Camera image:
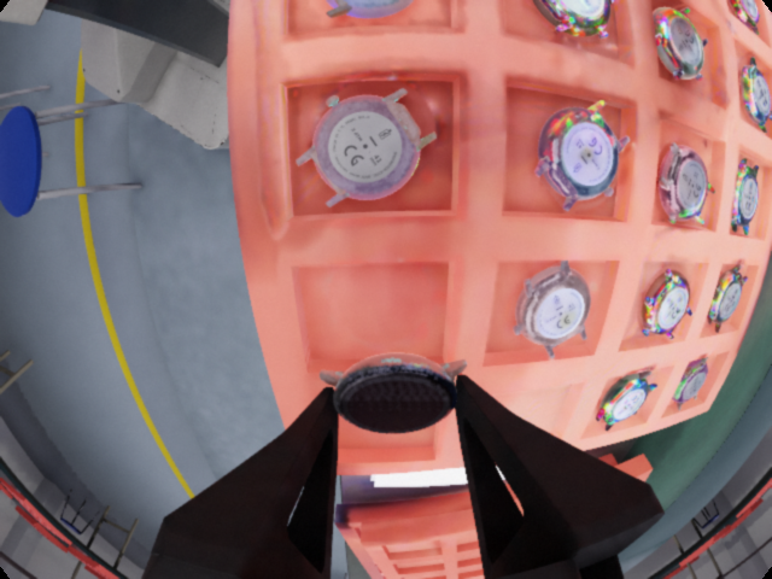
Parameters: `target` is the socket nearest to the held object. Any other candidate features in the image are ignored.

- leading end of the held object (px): (394, 382)
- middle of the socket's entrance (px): (374, 322)
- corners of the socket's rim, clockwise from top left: (289, 265), (455, 260), (447, 369), (307, 372)
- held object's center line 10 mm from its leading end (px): (395, 405)
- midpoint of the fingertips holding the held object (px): (394, 395)
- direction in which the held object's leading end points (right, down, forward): [-0.01, -0.60, 0.80]
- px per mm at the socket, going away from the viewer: 2.0
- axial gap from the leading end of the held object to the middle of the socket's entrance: 33.1 mm
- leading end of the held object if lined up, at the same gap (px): (372, 368)
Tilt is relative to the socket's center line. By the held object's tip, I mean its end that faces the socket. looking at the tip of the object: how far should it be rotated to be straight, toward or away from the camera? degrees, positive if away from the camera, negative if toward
+13.6°
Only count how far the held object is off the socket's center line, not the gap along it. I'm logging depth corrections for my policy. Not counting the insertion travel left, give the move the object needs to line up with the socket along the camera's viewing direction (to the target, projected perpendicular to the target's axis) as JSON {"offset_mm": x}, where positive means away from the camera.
{"offset_mm": -6.6}
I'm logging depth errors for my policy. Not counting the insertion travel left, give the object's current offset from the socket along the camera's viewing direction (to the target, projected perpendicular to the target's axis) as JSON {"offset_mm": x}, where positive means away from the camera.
{"offset_mm": 6.6}
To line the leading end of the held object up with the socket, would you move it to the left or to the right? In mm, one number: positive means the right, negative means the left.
-8.1
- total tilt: 13.6°
